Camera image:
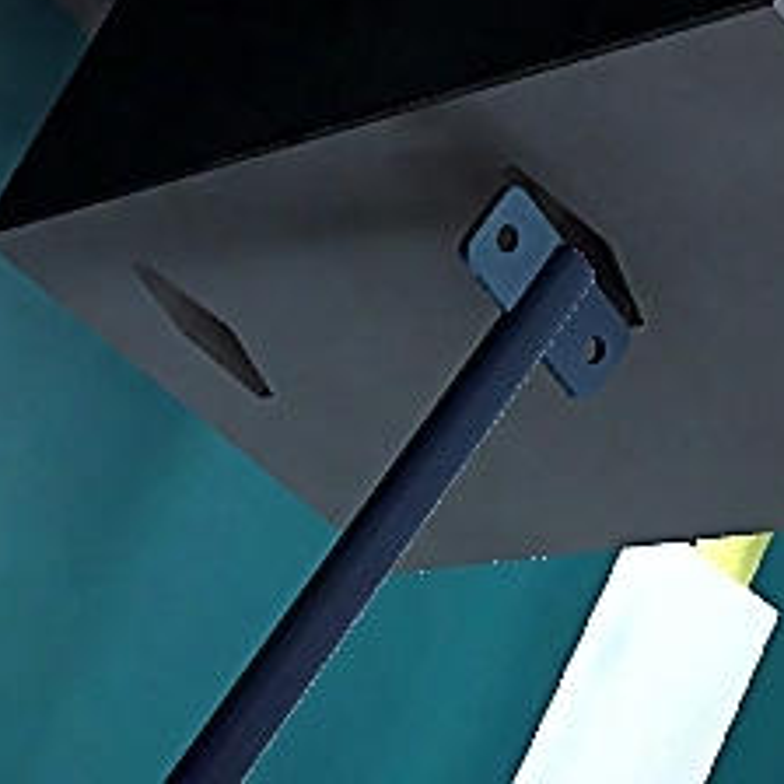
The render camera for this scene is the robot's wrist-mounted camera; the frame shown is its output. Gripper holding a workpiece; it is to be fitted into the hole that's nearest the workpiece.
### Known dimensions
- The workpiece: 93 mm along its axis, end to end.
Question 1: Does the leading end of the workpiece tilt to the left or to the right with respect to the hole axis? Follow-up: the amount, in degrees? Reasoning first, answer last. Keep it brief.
Leading end at (575, 258)
30 mm back along its center line: (352, 572)
If it were straight, that would be at (439, 600)
The difference has a component of 92.3 px to the left
At about 14.08 px/mm, that's 92.3 / 14.08 = 6.6 mm
Its back end leans asin(6.6 / 30) = 13° that way, so its leading end points to the right
Answer: Right, 13°
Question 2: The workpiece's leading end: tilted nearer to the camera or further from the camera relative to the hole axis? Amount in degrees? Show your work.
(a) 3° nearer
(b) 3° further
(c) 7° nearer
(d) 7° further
If it were straight, the workpiece would be seen about 59° from end-on
It's seen about 66° from end-on
Its back end leans 66 - 59 = 7° further from the camera, so its leading end points nearer to the camera
Answer: c
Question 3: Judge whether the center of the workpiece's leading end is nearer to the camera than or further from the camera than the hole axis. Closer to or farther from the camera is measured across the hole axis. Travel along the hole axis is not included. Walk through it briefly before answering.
Leading end at (575, 258), hole at (576, 248)
Gap along the axis ≈ 5.4 mm
Pushed straight in, it lands at (596, 204)
Its miss has a component of 48.0 px nearer to the camera
Scale that way ≈ 6.63 px/mm
Offset = 48.0 / 6.63 = 7.2 mm
Answer: Nearer
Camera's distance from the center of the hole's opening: 19.8 cm
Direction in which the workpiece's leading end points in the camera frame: [0.53, -0.69, 0.50]
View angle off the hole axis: 58°
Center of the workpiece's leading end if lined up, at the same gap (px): (555, 301)
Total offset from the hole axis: 7.2 mm
